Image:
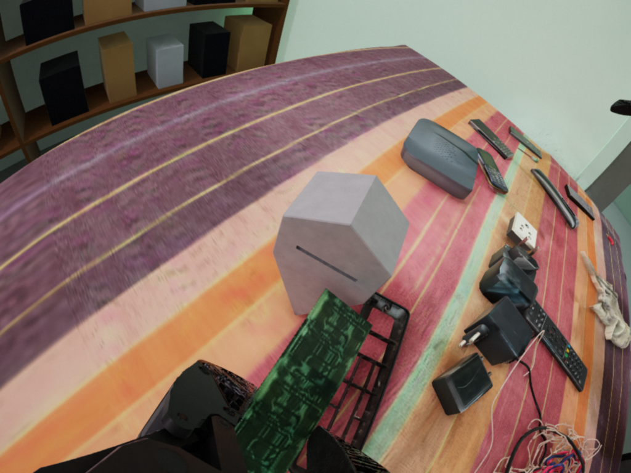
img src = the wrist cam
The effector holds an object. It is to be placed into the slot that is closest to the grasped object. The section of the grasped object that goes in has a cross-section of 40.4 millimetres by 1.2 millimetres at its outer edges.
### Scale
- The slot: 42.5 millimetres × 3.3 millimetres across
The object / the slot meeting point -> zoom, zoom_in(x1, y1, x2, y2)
zoom_in(170, 123, 520, 473)
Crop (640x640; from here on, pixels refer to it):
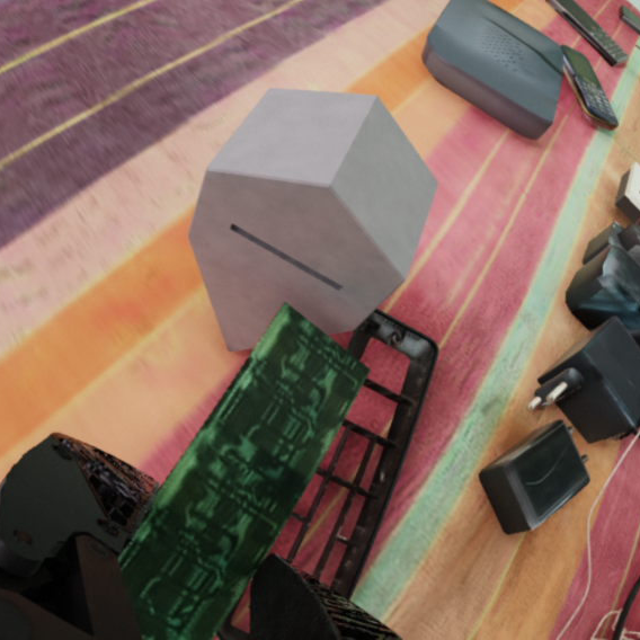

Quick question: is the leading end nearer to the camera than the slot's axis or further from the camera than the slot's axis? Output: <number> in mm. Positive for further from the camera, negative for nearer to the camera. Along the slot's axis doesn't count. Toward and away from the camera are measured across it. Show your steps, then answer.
Leading end at [328, 336], slot at [286, 257]
Gap along the axis ≈ 10.0 mm
Pushed straight in, it lands at [338, 314]
Its miss has a component of 27.7 px further from the camera
Scale that way ≈ 1.58 px/mm
Offset = 27.7 / 1.58 = 17.5 mm
Final answer: 17.5

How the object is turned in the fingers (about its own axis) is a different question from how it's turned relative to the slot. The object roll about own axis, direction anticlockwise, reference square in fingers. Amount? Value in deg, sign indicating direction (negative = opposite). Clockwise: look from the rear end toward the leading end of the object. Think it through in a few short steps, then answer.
Across its leading end, its midline runs from [284, 301] to [369, 369]
Square in the fingers, that would run from [280, 304] to [374, 367]
So it's rolled about 9° clockwise
Final answer: -9

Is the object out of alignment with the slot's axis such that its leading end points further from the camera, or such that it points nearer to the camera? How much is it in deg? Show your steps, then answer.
Leading end at [328, 336]
50 mm back along its center line: [255, 459]
If it were straight, that would be at [267, 463]
The difference has a component of 2.2 px further from the camera
At about 0.81 px/mm, that's 2.2 / 0.81 = 2.7 mm
Its rear end leans asin(2.7 / 50) = 3° that way, so its leading end points nearer to the camera
Final answer: 3° nearer

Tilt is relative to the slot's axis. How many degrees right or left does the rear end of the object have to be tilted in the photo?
4° right.

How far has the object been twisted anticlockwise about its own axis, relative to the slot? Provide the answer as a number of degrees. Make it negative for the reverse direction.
-13

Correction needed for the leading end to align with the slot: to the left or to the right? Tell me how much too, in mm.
24.8 mm left

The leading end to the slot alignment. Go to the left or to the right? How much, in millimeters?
24.8 mm left
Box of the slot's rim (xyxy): [229, 223, 343, 291]
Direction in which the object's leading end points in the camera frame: [0.50, -0.67, 0.56]
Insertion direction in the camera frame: [0.42, -0.67, 0.61]
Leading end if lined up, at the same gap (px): [273, 280]
